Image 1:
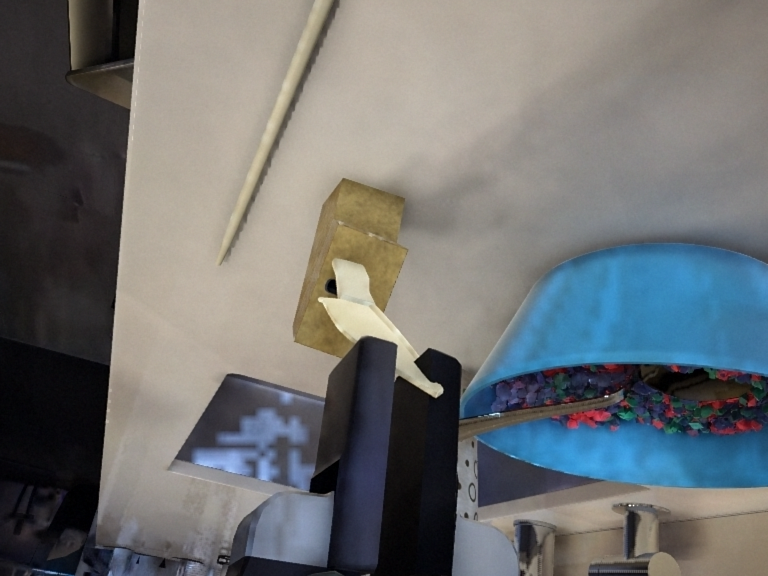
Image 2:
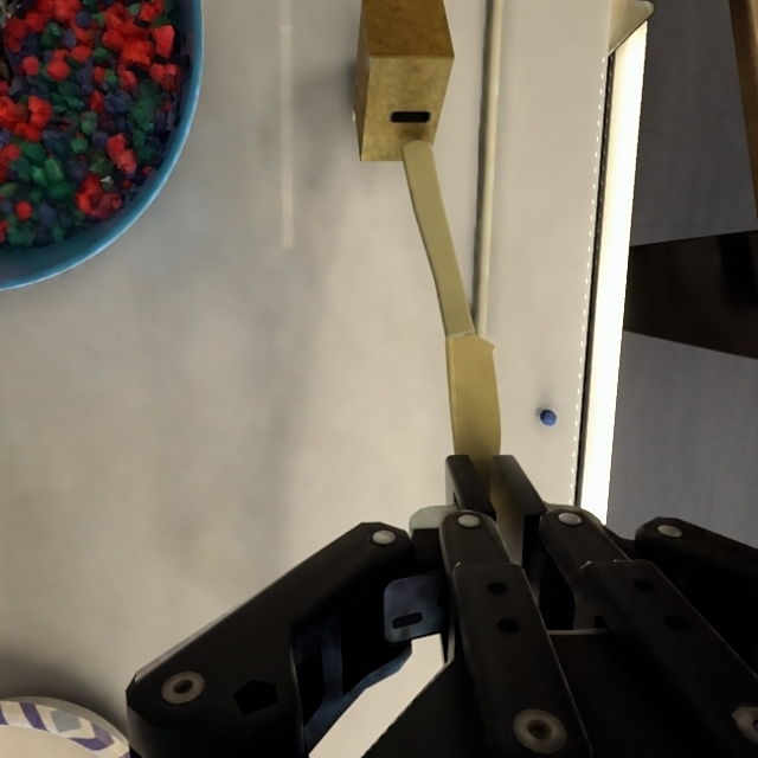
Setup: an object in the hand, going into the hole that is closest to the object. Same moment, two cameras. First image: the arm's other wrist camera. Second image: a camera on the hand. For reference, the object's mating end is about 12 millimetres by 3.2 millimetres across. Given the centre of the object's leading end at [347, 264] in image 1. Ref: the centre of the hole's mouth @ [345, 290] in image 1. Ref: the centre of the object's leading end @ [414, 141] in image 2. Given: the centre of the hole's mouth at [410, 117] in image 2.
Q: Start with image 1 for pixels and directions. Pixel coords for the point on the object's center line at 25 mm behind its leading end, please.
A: [353, 275]
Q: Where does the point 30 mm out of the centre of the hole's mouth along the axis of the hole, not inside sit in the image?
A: [352, 304]
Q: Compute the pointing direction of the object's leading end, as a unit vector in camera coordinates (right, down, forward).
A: [-0.12, -0.17, 0.98]
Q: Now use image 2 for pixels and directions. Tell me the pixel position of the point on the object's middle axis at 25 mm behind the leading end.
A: [423, 194]
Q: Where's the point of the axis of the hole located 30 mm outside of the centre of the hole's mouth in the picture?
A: [420, 184]
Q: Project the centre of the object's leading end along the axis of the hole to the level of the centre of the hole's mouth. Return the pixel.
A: [414, 137]
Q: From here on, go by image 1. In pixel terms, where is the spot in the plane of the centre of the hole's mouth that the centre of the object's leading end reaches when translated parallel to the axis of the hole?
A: [347, 264]
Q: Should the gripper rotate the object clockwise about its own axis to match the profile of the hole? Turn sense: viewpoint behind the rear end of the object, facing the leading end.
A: Yes
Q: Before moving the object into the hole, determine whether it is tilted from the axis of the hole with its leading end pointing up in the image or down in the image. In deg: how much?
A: 1° up
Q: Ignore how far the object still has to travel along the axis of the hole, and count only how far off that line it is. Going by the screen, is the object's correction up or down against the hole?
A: The correction is down on the screen.
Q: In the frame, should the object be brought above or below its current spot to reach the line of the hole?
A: Below
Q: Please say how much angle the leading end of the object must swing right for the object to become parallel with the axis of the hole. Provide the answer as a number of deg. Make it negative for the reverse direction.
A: -1
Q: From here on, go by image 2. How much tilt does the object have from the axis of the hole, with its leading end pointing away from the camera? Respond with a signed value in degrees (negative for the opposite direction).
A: 1
